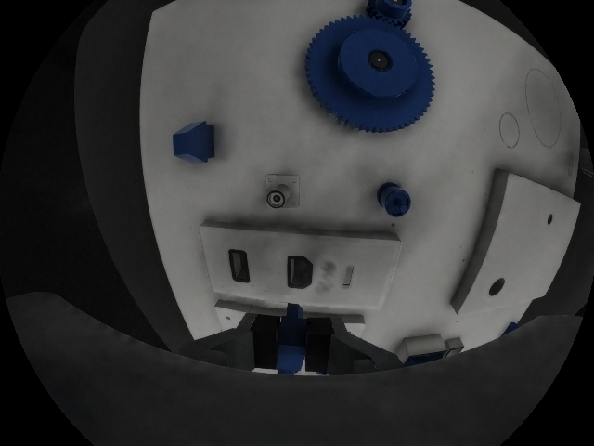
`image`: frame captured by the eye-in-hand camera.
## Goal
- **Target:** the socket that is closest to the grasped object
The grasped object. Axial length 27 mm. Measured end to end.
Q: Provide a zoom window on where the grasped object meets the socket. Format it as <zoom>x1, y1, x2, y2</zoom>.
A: <zoom>200, 230, 380, 410</zoom>
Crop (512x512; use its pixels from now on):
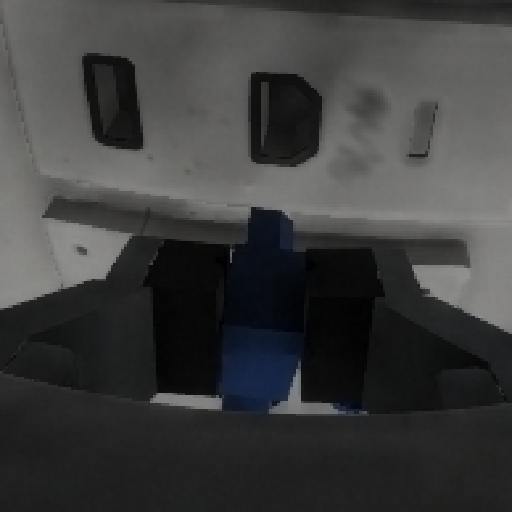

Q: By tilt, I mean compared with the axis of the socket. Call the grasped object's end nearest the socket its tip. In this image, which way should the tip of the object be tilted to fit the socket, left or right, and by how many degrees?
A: Right, 4.8 degrees

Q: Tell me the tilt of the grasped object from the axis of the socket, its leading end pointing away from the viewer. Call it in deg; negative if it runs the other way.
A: +1.8

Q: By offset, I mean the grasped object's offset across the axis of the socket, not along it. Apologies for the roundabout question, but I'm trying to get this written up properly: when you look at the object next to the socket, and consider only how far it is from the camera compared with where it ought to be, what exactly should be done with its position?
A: Move it closer to the camera

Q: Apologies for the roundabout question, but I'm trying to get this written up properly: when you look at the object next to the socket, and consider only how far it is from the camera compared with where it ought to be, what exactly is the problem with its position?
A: It's too far from the camera
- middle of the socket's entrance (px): [284, 122]
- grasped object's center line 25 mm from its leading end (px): [258, 356]
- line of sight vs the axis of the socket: 36.7°
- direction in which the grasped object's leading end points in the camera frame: [0.04, -0.36, 0.93]
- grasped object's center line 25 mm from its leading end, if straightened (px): [244, 357]
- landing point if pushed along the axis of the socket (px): [281, 166]
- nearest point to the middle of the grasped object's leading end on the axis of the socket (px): [269, 198]
